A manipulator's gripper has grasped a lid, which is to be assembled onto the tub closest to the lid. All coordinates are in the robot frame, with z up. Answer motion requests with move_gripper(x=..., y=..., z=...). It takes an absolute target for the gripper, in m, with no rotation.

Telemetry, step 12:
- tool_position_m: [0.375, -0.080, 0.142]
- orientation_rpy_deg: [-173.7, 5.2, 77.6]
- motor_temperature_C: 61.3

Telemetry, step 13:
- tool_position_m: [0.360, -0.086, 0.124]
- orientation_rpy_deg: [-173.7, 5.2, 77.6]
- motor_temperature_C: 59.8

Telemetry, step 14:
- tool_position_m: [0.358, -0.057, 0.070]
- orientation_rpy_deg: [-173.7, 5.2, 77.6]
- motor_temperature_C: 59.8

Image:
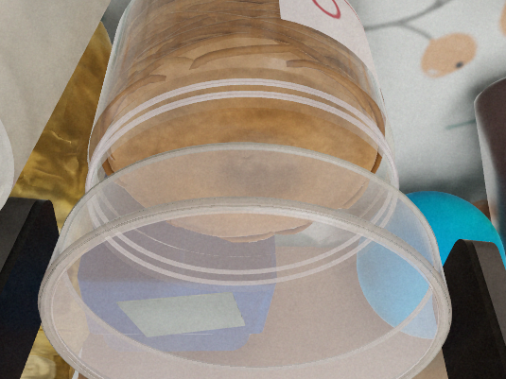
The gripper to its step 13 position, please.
move_gripper(x=0.360, y=-0.086, z=0.124)
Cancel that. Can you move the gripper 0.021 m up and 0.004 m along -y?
move_gripper(x=0.358, y=-0.061, z=0.091)
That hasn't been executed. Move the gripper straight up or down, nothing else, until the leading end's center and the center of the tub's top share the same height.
move_gripper(x=0.358, y=-0.057, z=0.046)
